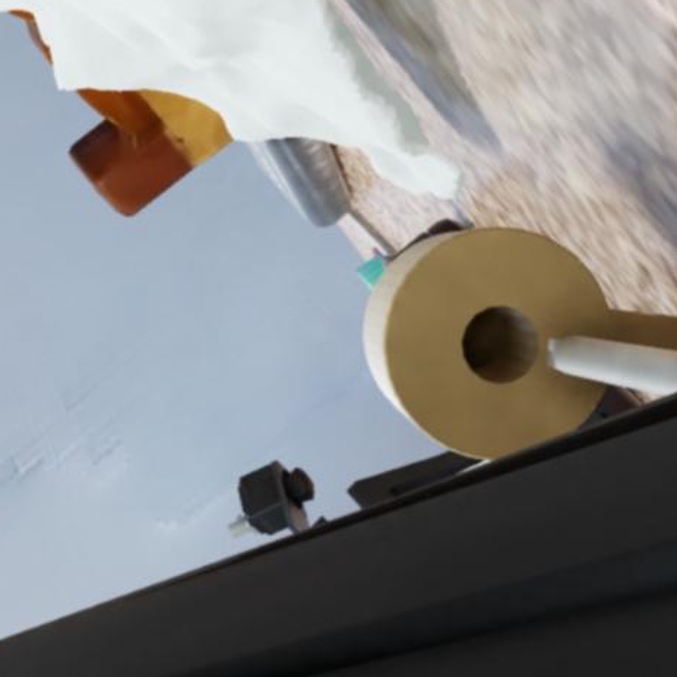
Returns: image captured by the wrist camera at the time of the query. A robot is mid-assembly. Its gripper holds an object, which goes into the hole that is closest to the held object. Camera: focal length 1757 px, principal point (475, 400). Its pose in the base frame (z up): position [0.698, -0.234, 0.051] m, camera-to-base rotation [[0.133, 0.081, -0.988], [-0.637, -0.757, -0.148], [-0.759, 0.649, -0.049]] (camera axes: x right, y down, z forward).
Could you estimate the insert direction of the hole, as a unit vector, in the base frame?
[-1.00, 0.00, 0.00]
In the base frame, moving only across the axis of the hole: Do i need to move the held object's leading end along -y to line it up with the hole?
no
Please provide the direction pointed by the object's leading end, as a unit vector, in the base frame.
[-0.99, 0.07, 0.08]
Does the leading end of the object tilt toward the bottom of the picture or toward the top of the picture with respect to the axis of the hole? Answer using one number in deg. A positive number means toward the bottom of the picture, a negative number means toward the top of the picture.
0
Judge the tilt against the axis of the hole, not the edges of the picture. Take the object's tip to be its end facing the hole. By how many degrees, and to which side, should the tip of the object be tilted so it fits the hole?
6° to the right
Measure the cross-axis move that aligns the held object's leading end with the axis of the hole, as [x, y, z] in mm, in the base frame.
[0.0, 4.8, 4.5]
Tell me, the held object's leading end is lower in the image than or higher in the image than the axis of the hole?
lower
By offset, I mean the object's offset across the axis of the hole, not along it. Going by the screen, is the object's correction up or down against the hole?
The correction is up on the screen.
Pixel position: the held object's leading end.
(551, 351)
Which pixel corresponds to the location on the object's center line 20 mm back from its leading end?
(597, 359)
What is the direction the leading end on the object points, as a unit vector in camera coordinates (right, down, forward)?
[-0.24, -0.08, 0.97]
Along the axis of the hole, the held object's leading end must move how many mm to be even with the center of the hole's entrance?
Hard to tell when looking along the axis: roughly 0 to 21 mm. A side view would settle it.
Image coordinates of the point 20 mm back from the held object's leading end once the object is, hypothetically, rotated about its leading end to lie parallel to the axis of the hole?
(580, 359)
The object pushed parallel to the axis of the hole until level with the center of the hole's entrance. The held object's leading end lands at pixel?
(549, 350)
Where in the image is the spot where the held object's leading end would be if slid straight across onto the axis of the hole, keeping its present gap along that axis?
(502, 345)
